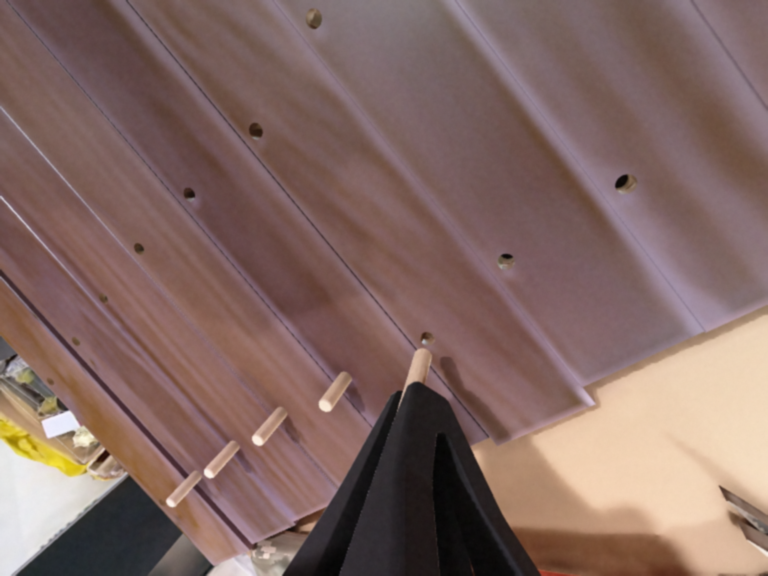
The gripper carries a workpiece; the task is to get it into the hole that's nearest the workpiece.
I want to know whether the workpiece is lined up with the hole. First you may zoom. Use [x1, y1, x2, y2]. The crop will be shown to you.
[400, 290, 510, 400]
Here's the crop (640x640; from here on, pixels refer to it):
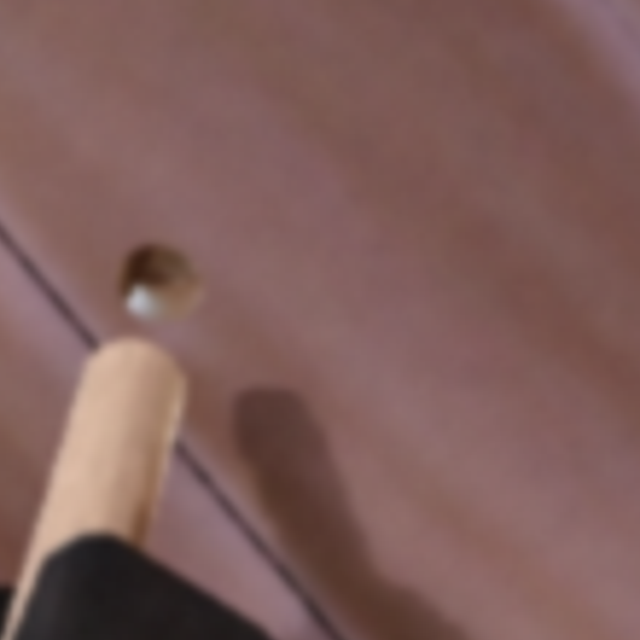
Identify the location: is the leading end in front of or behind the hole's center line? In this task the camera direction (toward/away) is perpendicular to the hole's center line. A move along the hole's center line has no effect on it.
In front
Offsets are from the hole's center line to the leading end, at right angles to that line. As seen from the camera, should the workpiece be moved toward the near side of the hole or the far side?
far
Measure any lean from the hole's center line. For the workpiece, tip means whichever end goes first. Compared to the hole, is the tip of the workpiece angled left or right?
Left.
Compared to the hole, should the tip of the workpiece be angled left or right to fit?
Right.
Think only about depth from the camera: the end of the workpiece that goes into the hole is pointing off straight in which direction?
Toward the camera
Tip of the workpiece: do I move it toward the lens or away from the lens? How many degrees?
Away from the lens, 7°
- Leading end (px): [137, 372]
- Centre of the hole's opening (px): [159, 284]
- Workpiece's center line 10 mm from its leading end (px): [104, 491]
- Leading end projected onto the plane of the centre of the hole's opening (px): [195, 246]
